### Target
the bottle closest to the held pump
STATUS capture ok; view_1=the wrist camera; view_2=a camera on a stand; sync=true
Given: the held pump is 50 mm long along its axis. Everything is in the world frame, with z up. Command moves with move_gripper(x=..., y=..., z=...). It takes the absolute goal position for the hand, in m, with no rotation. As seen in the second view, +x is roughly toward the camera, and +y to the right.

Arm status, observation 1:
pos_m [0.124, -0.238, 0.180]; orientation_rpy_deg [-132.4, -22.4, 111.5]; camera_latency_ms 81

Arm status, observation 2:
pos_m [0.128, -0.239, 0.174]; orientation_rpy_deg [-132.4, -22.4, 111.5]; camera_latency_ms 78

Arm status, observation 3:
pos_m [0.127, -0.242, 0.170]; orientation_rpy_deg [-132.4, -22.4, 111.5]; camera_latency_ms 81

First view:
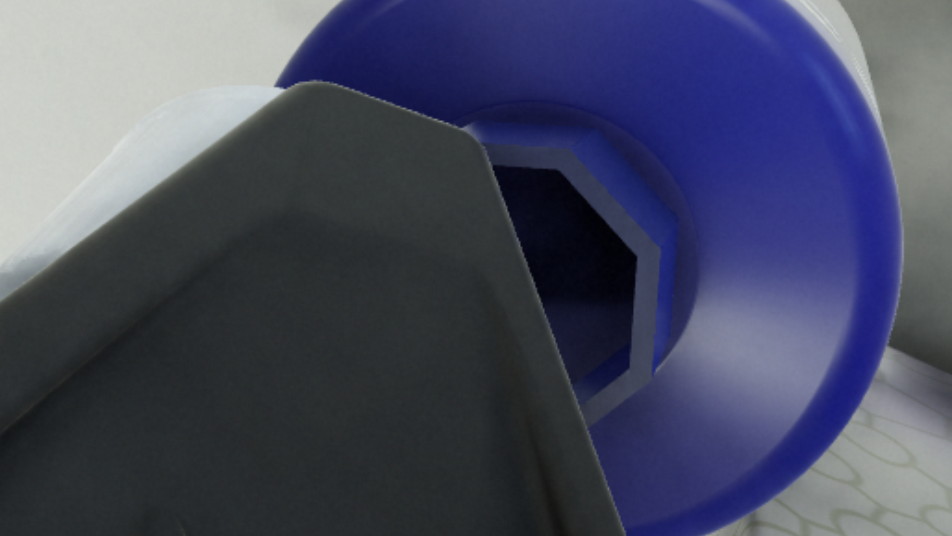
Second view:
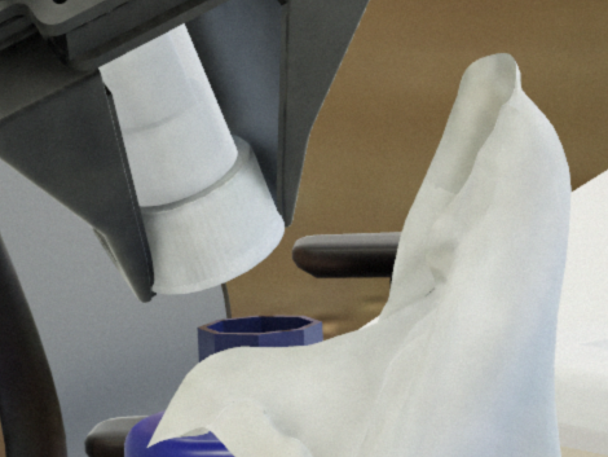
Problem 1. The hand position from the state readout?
[0.127, -0.242, 0.170]
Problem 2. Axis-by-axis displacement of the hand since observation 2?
[-0.001, -0.003, -0.004]
